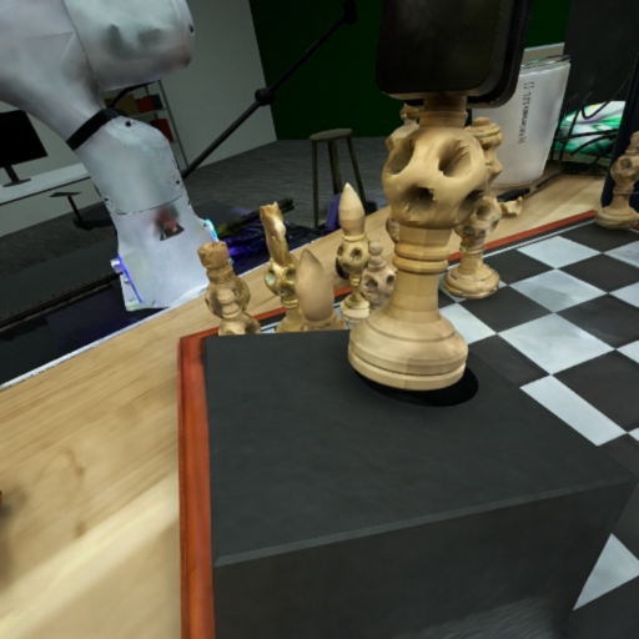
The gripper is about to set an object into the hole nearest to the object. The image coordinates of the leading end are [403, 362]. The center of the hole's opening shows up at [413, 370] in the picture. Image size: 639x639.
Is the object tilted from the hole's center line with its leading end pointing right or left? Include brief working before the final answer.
Leading end at [403, 362]
50 mm back along its center line: [433, 143]
If it were straight, that would be at [443, 144]
The difference has a component of 9.3 px left
At about 5.09 px/mm, that's 9.3 / 5.09 = 1.8 mm
Its rear end leans asin(1.8 / 50) = 2° that way, so its leading end points right
Answer: right

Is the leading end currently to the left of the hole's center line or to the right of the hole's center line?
left

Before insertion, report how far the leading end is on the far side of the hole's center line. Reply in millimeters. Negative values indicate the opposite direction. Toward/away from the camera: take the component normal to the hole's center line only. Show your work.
Leading end at [403, 362], hole at [413, 370]
Gap along the axis ≈ 6.6 mm
Pushed straight in, it lands at [399, 385]
Its miss has a component of 17.2 px to the near side
Scale that way ≈ 1.83 px/mm
Offset = 17.2 / 1.83 = 9.4 mm
Answer: -9.4

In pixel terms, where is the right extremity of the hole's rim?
[478, 383]

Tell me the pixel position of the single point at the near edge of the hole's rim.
[408, 403]

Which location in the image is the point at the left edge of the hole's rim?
[354, 357]

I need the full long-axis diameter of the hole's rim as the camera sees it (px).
128

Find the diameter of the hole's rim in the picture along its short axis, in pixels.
59

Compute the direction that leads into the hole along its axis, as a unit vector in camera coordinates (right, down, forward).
[-0.07, 0.92, 0.38]

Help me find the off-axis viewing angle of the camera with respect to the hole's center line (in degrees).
62

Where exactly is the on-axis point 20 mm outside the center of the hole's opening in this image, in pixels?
[427, 302]

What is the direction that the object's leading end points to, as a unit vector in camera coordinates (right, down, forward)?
[-0.04, 0.93, 0.36]

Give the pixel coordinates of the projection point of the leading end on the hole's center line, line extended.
[418, 349]
